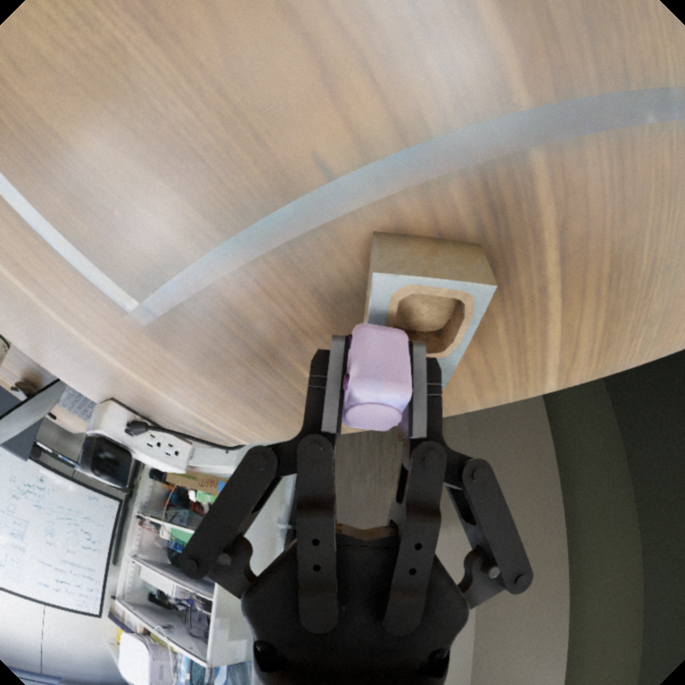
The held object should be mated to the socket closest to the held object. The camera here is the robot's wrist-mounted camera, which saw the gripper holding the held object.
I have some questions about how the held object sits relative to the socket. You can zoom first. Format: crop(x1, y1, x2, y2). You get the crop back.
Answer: crop(270, 210, 520, 460)
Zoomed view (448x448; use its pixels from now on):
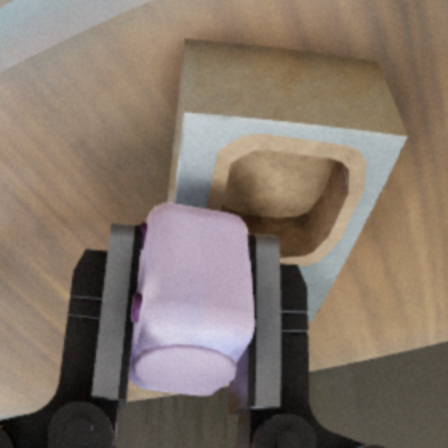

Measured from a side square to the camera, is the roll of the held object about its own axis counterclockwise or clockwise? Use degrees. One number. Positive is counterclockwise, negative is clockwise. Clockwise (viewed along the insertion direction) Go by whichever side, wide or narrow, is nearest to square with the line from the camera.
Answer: -11

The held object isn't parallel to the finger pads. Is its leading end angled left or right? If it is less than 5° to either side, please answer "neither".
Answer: neither
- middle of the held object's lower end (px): (187,244)
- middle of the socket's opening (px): (281,210)
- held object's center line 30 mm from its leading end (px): (185,358)
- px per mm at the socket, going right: 4.0
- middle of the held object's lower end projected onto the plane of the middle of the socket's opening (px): (188,211)
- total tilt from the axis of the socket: 1°
